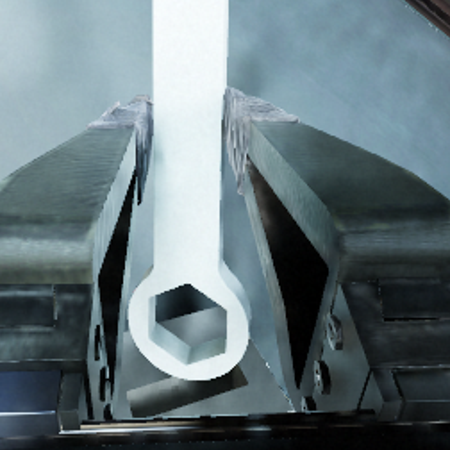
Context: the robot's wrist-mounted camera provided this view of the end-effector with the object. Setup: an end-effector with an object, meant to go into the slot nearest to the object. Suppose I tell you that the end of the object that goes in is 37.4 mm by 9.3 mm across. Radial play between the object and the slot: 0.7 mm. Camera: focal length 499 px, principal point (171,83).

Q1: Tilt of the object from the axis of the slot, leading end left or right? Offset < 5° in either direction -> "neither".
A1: neither
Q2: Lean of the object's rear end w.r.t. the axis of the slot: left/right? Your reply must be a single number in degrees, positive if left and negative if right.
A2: 1
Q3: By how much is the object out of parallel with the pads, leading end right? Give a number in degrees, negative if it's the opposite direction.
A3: 0
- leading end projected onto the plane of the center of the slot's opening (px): (188,388)
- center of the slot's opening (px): (187,388)
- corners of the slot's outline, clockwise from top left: (125,391), (234,357), (249,384), (134,422)
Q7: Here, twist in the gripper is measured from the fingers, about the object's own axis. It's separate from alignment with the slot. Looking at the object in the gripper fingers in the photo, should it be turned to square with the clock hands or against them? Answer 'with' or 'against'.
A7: against
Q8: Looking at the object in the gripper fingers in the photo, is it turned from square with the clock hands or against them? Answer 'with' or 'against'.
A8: with
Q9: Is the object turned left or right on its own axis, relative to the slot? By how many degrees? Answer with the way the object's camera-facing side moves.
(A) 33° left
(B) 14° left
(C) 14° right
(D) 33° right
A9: A
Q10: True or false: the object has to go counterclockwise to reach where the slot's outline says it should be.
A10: True.
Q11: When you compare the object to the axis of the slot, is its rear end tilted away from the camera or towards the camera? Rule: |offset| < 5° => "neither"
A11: away
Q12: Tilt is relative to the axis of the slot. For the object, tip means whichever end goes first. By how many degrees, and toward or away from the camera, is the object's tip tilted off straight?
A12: 11 degrees, toward the camera.
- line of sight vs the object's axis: 51°
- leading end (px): (188,369)
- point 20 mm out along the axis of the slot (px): (188,341)
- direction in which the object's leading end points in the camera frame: [0.00, 0.99, 0.17]
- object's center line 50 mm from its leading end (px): (190,221)
